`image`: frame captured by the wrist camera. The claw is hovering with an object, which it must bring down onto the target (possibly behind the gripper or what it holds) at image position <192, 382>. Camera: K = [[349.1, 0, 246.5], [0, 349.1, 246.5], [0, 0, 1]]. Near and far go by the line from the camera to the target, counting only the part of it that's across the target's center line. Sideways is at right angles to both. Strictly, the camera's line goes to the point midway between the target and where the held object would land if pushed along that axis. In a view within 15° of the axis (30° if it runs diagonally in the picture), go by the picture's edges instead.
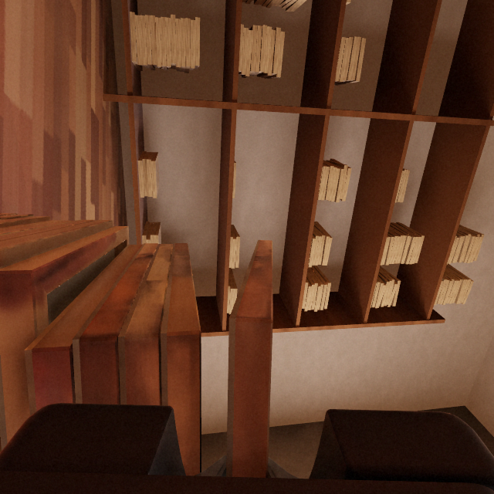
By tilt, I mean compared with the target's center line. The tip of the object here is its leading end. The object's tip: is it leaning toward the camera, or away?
away

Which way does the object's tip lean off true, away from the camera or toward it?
Away

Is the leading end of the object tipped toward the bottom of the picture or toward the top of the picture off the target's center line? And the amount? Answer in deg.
Up, 8°

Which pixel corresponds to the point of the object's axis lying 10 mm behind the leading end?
(263, 381)

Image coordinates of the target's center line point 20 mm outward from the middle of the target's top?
(221, 380)

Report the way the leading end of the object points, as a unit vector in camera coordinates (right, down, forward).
[-1.00, -0.03, 0.07]

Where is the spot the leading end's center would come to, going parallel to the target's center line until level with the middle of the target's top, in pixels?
(192, 385)

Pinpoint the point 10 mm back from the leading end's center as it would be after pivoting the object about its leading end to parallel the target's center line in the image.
(262, 379)

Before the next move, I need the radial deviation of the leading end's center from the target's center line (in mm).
18.8 mm
